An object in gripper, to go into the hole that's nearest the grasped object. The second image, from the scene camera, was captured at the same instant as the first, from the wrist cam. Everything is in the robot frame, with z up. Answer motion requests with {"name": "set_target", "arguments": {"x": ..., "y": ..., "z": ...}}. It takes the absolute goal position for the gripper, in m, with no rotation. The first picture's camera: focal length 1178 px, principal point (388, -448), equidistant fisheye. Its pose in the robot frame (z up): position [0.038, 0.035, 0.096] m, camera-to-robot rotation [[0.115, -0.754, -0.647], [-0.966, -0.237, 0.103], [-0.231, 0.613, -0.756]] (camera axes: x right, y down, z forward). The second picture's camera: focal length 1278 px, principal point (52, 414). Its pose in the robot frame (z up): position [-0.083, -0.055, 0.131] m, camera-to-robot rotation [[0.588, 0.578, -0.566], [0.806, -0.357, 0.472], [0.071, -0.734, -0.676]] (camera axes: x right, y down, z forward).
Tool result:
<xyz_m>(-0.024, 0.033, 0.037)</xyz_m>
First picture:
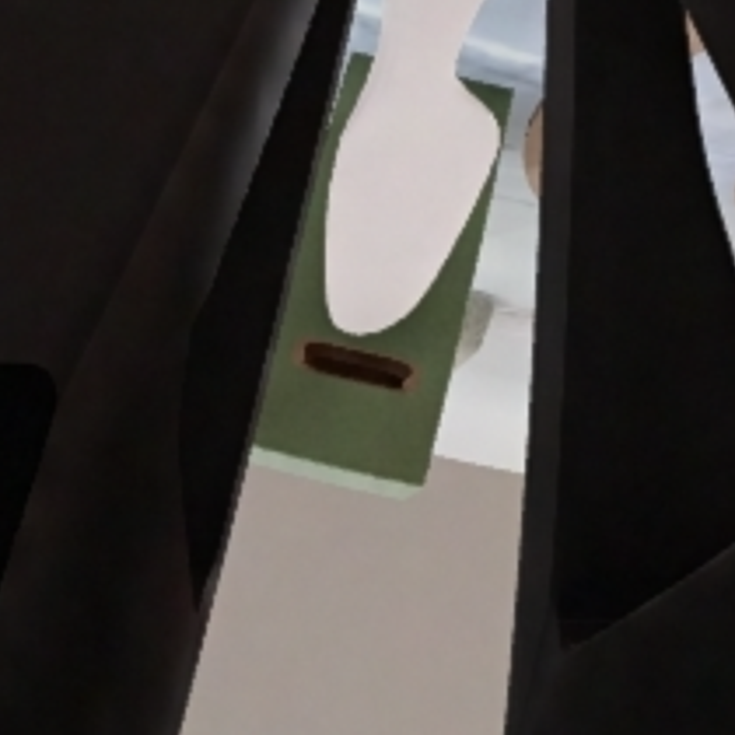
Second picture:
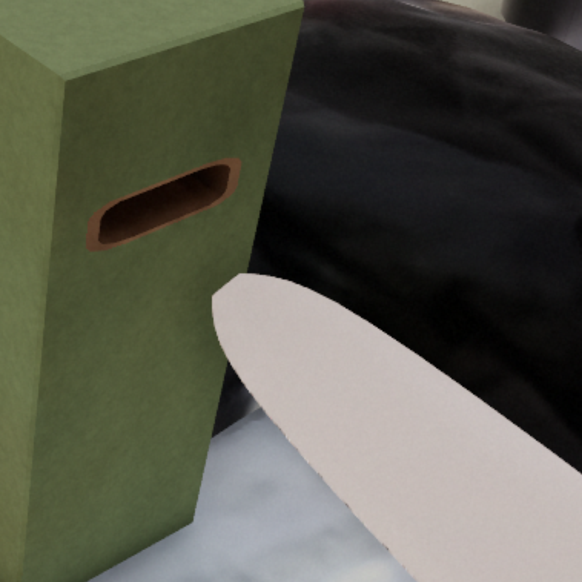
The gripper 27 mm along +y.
{"name": "set_target", "arguments": {"x": -0.024, "y": 0.060, "z": 0.037}}
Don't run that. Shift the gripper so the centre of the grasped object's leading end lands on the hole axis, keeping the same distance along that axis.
{"name": "set_target", "arguments": {"x": -0.024, "y": 0.033, "z": 0.041}}
